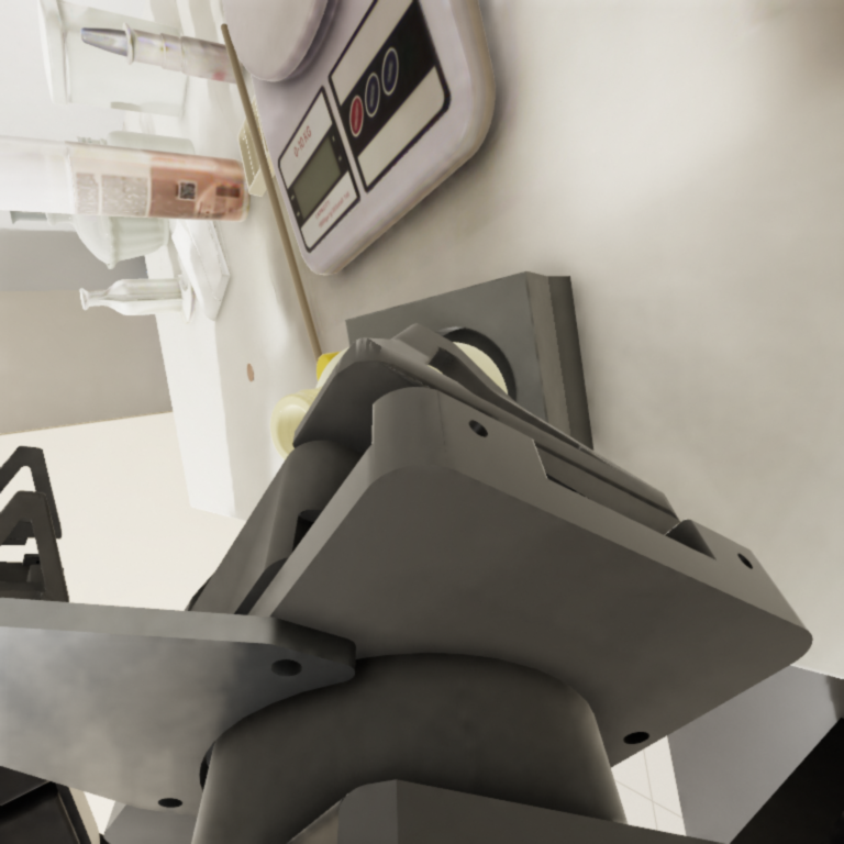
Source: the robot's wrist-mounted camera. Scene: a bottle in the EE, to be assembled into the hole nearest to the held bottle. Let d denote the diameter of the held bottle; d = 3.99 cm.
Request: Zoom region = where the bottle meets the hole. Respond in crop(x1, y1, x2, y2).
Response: crop(170, 210, 560, 600)
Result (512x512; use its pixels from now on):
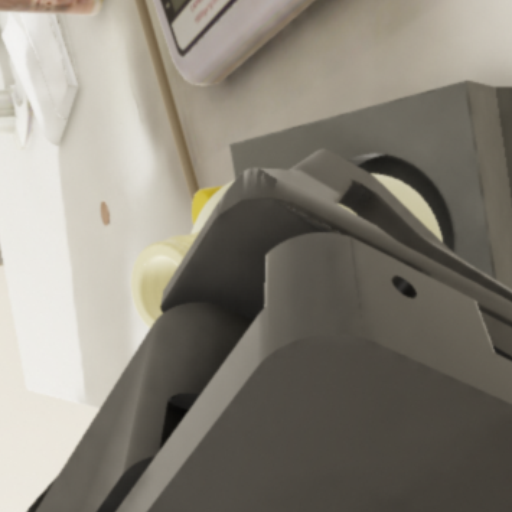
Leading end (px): (376, 252)
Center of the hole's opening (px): (374, 240)
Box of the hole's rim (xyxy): [303, 153, 454, 323]
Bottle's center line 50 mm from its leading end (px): (251, 274)
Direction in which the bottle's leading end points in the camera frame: [0.55, -0.12, 0.82]
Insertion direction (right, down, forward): [0.54, -0.14, 0.83]
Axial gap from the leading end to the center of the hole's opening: 1.2 mm
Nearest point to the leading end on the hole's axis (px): (372, 240)
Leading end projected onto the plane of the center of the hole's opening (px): (378, 251)
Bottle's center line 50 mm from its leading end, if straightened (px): (255, 279)
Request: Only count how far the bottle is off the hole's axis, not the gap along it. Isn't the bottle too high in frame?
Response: No
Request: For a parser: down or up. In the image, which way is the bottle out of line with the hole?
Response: down
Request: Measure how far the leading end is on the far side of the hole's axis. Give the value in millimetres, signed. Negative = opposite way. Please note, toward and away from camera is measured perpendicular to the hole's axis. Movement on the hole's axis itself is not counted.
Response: -0.5
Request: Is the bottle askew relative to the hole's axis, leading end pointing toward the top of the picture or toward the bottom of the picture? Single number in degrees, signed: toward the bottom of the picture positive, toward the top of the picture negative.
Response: 1
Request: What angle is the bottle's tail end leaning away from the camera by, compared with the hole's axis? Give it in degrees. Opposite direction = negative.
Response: 1
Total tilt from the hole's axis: 2°
